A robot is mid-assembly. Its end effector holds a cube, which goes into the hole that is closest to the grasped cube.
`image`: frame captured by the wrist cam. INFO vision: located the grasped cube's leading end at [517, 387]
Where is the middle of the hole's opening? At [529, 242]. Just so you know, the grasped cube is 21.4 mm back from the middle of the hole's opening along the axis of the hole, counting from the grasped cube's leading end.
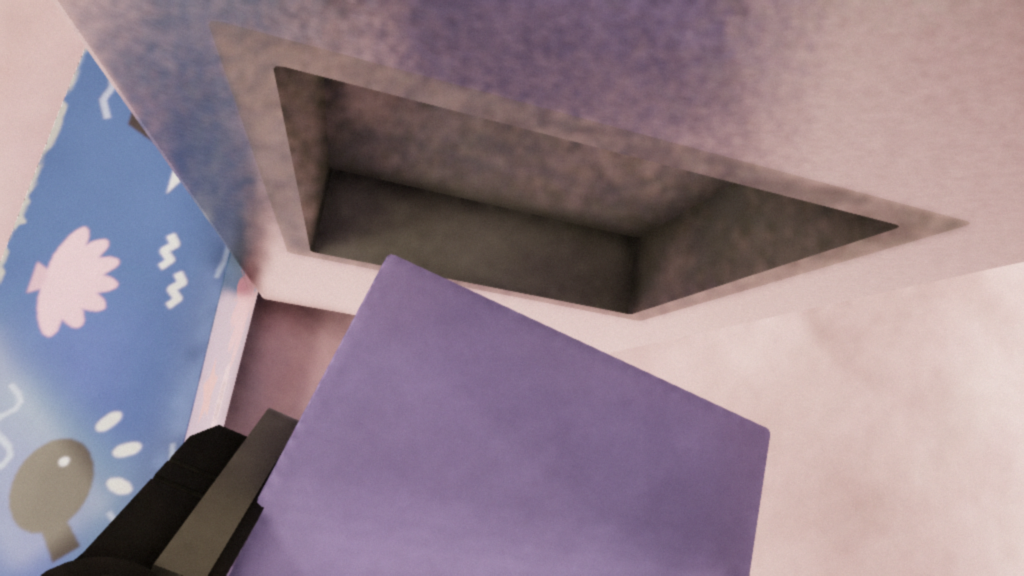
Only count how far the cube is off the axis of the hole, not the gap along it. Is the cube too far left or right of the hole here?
right
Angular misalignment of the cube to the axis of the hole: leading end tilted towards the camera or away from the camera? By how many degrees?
away, 14°
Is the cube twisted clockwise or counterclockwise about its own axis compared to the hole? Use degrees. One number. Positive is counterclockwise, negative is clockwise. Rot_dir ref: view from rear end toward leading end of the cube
-2
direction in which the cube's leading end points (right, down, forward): [0.31, -0.84, 0.44]
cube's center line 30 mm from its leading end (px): [466, 536]
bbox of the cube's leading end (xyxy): [343, 247, 773, 465]
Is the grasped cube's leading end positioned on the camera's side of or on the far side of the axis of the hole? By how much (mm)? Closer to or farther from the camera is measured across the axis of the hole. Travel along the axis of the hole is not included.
far side, 31 mm
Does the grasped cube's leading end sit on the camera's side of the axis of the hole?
no
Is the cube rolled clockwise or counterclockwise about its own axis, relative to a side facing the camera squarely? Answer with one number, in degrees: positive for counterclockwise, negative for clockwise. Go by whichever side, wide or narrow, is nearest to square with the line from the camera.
-15
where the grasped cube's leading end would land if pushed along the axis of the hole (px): [530, 286]
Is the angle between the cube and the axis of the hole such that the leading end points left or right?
right
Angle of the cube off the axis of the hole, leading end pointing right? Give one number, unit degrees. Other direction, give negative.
11
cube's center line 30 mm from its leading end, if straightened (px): [496, 542]
